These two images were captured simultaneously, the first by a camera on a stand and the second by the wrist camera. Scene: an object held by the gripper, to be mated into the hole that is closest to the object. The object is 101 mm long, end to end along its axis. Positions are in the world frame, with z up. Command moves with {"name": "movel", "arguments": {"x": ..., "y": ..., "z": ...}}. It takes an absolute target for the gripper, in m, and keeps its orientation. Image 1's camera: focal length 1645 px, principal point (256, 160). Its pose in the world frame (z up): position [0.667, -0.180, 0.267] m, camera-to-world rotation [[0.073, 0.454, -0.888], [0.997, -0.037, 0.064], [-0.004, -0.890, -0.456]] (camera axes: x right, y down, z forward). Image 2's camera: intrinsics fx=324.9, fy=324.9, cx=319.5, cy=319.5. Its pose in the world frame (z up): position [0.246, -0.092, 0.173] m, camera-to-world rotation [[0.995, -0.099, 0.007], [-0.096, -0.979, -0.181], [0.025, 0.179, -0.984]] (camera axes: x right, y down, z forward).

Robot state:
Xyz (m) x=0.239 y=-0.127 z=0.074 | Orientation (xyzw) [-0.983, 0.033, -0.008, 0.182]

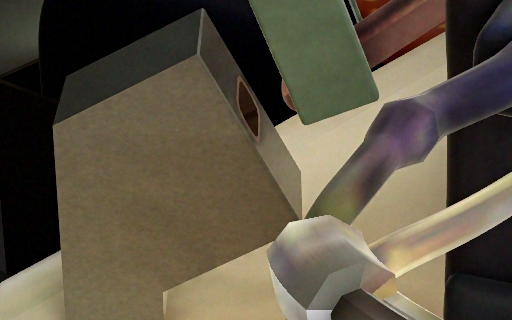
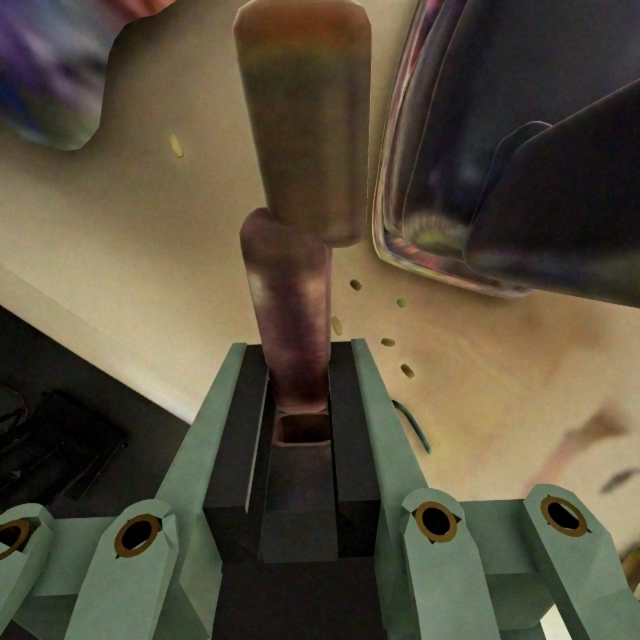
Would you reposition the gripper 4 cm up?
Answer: {"name": "movel", "arguments": {"x": 0.239, "y": -0.127, "z": 0.114}}

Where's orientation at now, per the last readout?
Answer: [-0.983, 0.033, -0.008, 0.182]
